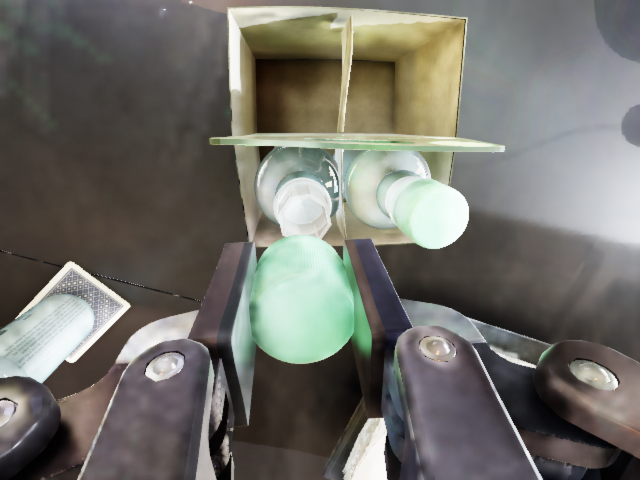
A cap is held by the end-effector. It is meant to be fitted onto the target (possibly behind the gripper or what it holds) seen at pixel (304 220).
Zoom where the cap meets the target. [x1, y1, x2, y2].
[210, 140, 390, 320]
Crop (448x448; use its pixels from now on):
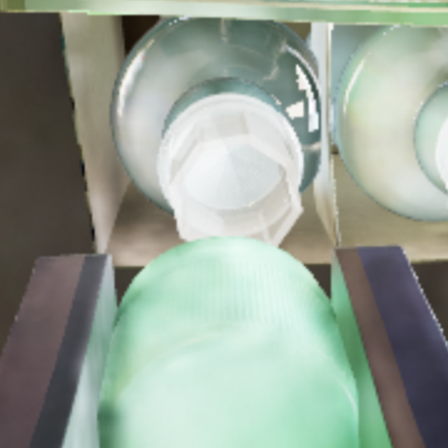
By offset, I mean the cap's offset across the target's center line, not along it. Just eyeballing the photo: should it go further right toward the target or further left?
It should go further right.
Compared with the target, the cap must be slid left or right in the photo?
Right
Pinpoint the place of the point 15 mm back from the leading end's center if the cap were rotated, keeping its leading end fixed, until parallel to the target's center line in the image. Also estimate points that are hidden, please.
(229, 401)
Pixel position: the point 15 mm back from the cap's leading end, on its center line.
(229, 406)
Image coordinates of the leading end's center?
(224, 336)
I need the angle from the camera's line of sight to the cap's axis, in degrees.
27
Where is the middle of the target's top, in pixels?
(236, 199)
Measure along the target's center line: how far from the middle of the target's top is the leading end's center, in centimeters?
3.52 cm
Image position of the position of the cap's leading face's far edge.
(236, 428)
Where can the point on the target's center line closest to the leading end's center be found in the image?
(250, 283)
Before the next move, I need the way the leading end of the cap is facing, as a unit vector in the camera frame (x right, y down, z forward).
[-0.08, -0.36, 0.93]
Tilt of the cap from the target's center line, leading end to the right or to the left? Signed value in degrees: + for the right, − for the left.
0
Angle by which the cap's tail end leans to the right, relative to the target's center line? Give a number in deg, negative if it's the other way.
0
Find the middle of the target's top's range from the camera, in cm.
12.8 cm
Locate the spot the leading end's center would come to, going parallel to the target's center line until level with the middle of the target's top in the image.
(217, 240)
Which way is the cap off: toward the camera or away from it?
Away from the camera, 6.1 mm.
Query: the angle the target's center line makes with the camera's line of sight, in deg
16
